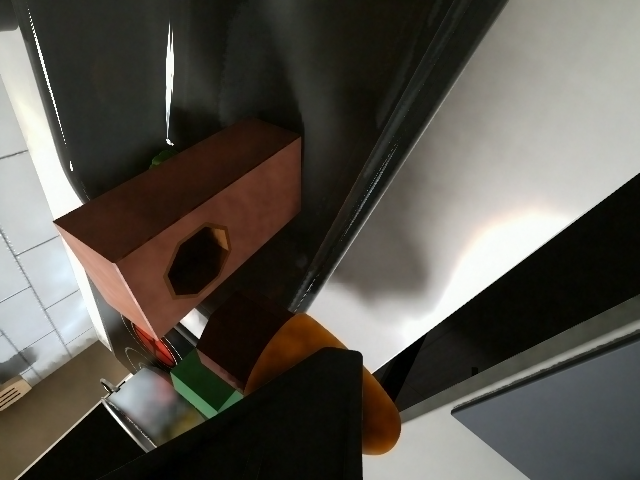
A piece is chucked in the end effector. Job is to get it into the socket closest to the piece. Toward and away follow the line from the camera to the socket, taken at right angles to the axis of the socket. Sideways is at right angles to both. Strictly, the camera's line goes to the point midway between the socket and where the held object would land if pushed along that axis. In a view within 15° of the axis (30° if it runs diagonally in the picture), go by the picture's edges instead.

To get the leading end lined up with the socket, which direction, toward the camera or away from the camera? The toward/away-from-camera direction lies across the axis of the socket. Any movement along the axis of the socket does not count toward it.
away
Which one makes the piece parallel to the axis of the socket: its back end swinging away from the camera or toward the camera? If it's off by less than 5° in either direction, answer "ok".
ok
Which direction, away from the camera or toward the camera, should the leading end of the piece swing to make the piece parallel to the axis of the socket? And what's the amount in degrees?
1° away
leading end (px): (227, 324)
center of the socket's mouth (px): (201, 261)
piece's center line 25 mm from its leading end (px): (281, 360)
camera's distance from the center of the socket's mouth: 15.8 cm
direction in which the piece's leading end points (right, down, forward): [-0.84, -0.42, 0.35]
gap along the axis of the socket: 3.03 cm
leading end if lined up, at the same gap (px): (255, 294)
